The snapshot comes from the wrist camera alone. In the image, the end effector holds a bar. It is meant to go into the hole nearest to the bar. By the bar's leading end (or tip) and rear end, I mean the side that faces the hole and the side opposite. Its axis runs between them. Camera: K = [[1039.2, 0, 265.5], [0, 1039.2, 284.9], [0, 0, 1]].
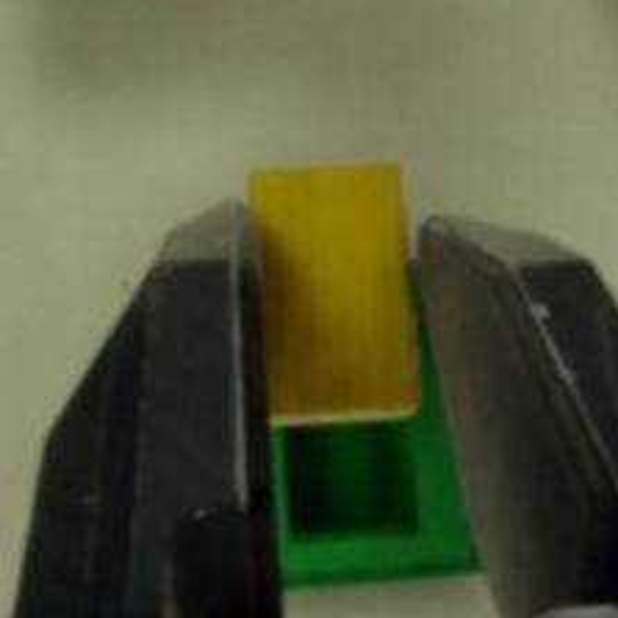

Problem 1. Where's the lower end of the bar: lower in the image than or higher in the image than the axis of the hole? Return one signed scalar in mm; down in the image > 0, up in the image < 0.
-14.1
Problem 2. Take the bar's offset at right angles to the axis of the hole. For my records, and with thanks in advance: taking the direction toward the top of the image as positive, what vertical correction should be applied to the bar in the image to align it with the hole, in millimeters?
-14.1 mm
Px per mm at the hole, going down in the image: 7.6
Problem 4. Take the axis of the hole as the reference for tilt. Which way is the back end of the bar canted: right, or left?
It's canted left.
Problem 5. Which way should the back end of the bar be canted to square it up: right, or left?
It should be canted right.
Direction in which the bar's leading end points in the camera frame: [0.01, 0.17, 0.99]
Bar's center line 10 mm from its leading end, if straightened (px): [339, 294]
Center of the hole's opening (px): [346, 434]
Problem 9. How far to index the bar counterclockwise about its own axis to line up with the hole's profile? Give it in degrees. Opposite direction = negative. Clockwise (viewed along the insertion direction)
1
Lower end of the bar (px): [327, 307]
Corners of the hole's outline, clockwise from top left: [272, 335], [402, 327], [421, 535], [288, 546]
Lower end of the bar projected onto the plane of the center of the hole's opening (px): [305, 328]
